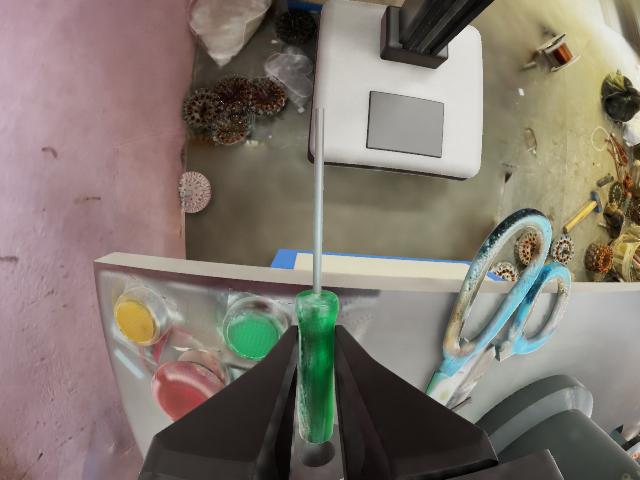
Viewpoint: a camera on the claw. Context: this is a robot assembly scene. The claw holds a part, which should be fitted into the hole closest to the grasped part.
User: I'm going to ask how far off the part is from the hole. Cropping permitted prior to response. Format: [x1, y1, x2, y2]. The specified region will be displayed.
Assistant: [220, 290, 410, 480]
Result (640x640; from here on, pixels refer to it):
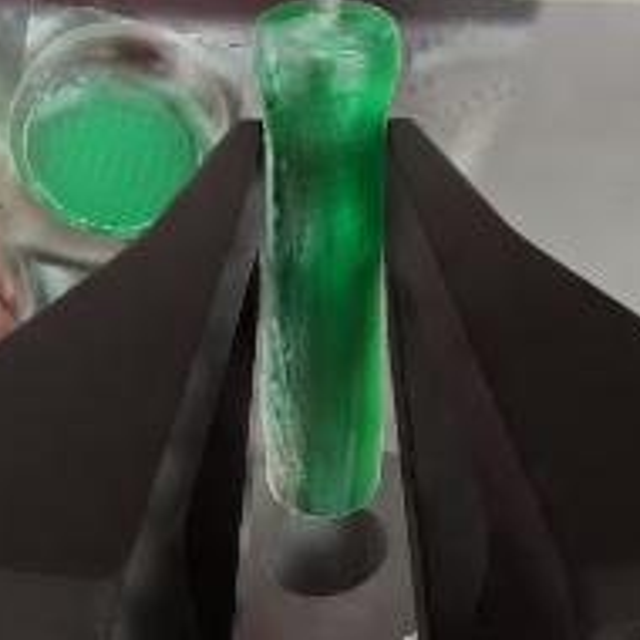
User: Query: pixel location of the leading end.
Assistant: (323, 496)
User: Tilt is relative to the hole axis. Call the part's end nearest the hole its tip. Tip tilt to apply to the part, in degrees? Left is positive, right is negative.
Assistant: -12.6°
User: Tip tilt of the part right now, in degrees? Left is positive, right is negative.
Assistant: +12.6°
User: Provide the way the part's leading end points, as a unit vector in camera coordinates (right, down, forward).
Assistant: [-0.01, 0.98, 0.19]
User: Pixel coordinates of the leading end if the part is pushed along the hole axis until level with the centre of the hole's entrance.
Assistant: (342, 546)
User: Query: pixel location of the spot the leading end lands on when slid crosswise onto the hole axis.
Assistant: (306, 499)
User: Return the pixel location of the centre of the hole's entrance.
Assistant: (326, 549)
